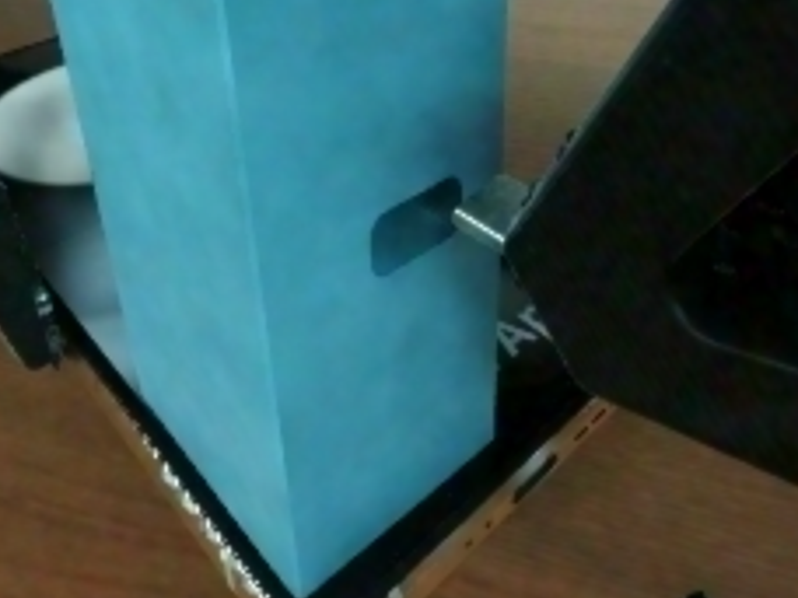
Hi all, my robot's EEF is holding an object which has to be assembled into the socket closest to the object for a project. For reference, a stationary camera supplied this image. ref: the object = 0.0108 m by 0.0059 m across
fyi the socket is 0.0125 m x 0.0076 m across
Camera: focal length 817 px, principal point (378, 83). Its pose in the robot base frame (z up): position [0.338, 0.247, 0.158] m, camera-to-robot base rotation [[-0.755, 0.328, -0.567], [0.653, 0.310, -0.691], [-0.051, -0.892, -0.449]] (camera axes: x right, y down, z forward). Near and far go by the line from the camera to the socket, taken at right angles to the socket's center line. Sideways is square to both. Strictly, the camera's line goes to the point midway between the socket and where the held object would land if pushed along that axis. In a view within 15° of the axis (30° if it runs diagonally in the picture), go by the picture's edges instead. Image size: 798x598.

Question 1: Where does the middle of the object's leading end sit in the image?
(477, 197)

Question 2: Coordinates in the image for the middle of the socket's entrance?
(418, 226)

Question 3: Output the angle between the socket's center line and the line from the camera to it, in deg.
53

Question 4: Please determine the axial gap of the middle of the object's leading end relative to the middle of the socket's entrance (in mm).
5.9

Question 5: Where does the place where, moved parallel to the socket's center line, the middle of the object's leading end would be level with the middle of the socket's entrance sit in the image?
(433, 173)

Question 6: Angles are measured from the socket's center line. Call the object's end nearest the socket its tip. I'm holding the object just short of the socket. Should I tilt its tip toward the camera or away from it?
Away from the camera.

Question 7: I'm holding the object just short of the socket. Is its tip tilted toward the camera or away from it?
Toward the camera.

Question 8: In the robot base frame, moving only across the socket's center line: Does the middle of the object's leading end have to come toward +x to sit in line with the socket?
Yes

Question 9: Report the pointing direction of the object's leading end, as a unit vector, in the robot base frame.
[0.11, -0.99, 0.12]

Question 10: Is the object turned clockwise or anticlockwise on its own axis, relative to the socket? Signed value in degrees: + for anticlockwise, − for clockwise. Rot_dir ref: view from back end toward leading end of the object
1

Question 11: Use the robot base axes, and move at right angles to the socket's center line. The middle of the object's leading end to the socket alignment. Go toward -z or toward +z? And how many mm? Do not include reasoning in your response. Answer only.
5.2 mm -z

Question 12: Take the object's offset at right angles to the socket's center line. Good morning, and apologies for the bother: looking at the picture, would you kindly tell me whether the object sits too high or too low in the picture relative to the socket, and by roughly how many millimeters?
Too high, by 5.3 mm

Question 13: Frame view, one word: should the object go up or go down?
down

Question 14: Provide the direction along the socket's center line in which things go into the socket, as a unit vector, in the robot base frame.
[0.00, -1.00, 0.00]
